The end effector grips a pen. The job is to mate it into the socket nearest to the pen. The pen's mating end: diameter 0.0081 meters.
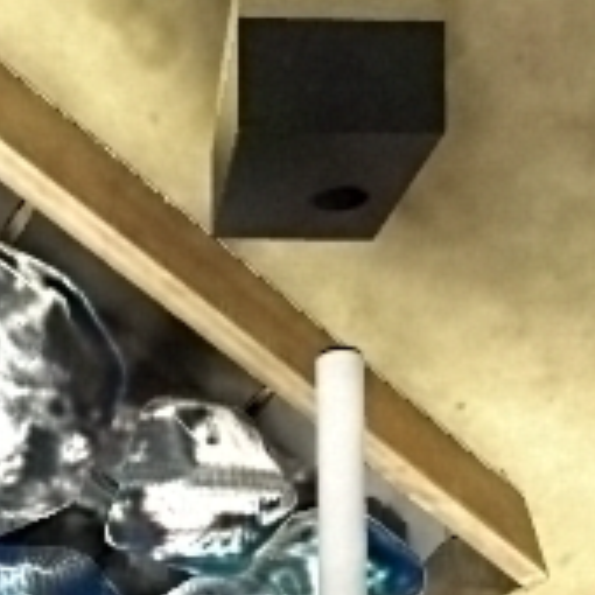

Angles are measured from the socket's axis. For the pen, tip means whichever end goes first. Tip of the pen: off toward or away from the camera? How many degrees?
Away, 8°
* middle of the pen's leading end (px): [339, 353]
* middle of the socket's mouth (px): [339, 199]
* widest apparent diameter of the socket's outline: 53 px
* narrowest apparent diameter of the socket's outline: 22 px
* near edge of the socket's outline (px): [339, 188]
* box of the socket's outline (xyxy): [313, 187, 366, 210]
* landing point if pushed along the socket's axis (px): [339, 194]
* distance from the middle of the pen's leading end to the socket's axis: 2 mm
